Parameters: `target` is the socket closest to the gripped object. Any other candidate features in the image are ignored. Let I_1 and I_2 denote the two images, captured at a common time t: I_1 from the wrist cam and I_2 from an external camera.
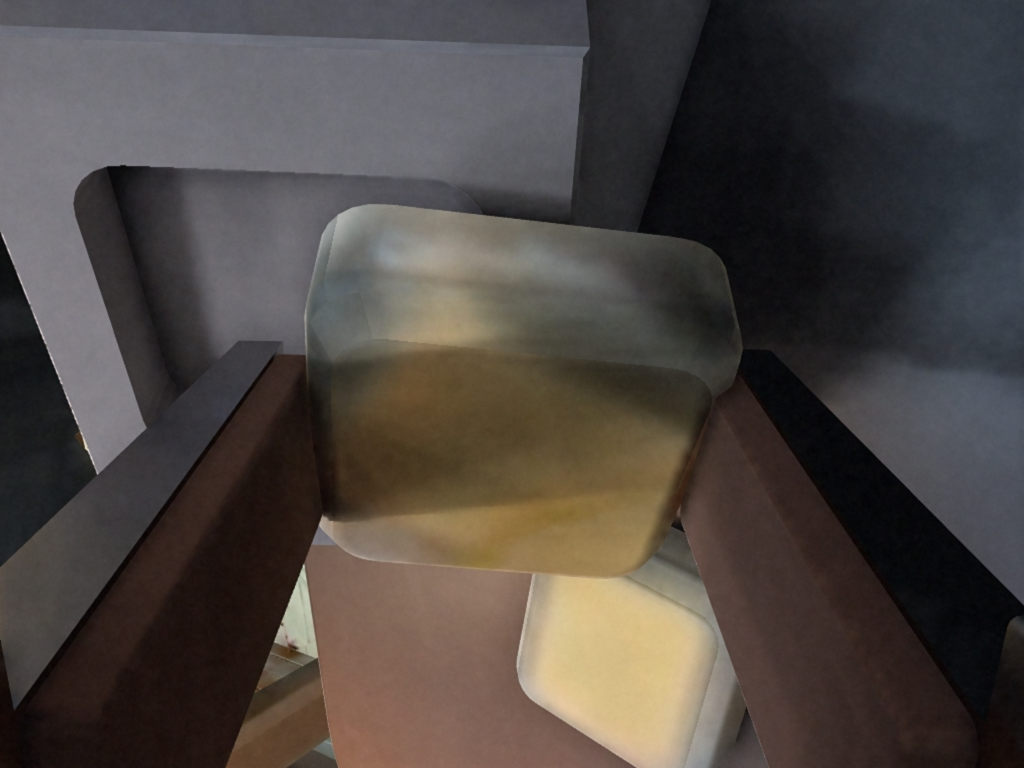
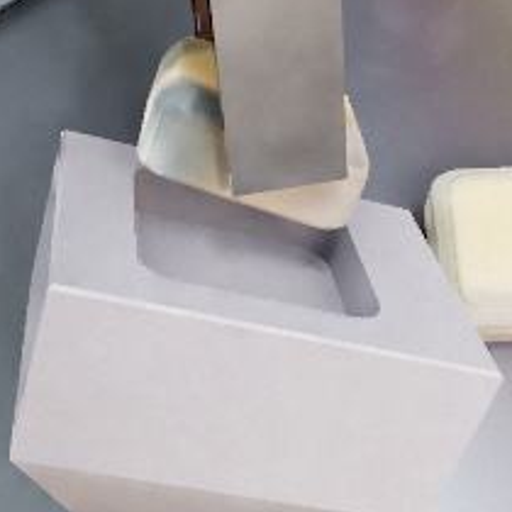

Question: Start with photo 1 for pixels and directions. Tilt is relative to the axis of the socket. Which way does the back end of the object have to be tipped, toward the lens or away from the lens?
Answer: Toward the lens
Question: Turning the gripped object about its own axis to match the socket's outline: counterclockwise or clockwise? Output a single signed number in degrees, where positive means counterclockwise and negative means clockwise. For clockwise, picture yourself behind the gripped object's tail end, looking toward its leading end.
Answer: 6
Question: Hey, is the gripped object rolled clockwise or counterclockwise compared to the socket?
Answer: Clockwise
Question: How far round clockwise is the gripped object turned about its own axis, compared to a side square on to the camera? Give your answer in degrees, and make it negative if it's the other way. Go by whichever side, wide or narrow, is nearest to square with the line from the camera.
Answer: 7
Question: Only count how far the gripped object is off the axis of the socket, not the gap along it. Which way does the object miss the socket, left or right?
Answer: right
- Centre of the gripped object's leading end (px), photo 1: (508, 362)
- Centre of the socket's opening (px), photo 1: (299, 336)
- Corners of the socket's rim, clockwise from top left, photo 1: (57, 163), (488, 178), (484, 468), (155, 456)
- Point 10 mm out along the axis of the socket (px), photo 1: (278, 411)
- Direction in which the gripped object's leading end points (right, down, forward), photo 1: [0.01, -0.73, 0.69]
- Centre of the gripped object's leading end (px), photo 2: (240, 164)
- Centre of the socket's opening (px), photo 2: (251, 237)
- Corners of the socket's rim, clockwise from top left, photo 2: (131, 162), (339, 210), (389, 324), (137, 272)
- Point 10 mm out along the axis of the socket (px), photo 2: (272, 175)
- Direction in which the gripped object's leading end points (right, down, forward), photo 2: [-0.33, 0.80, 0.50]
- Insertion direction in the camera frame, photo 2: [-0.27, 0.80, 0.53]
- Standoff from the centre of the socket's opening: 3.0 mm
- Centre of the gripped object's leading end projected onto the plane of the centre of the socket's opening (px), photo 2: (234, 180)
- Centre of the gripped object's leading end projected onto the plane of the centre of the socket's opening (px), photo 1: (509, 340)
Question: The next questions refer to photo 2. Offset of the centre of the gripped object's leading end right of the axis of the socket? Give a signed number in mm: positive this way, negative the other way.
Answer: -5.1
